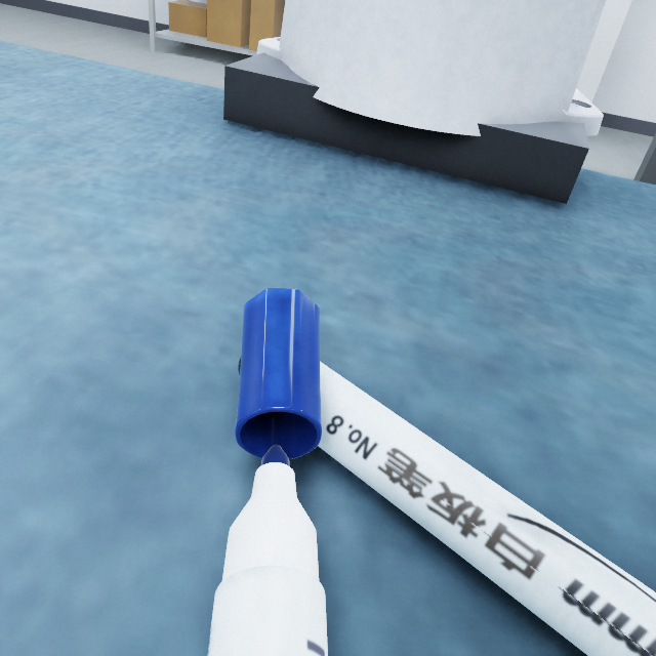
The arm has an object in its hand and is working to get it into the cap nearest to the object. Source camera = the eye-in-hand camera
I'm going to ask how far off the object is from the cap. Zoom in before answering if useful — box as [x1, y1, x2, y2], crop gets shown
[160, 350, 430, 620]
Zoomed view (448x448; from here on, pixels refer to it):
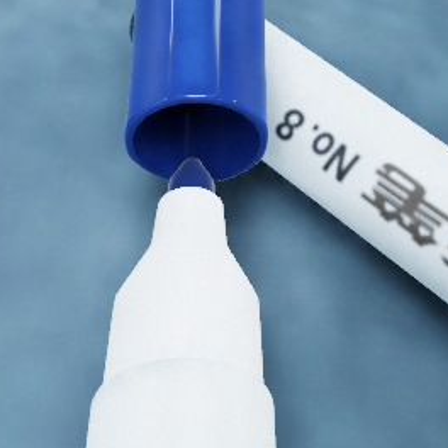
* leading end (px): (192, 162)
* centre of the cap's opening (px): (196, 143)
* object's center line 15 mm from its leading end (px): (187, 288)
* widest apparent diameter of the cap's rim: 128 px
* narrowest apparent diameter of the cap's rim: 77 px
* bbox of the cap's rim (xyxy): [132, 102, 260, 179]
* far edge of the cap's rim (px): (195, 180)
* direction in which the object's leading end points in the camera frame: [-0.05, -0.58, 0.81]
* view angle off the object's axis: 48°
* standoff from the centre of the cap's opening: 0.0010 m
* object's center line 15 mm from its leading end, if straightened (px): (188, 299)
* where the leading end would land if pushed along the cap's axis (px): (192, 154)
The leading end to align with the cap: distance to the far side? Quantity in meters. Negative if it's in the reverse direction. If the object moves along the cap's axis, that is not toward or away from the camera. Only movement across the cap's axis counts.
-0.0020
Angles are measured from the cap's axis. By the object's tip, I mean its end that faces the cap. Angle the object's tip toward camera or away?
toward
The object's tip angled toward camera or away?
away
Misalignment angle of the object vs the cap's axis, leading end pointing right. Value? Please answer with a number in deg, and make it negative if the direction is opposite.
0
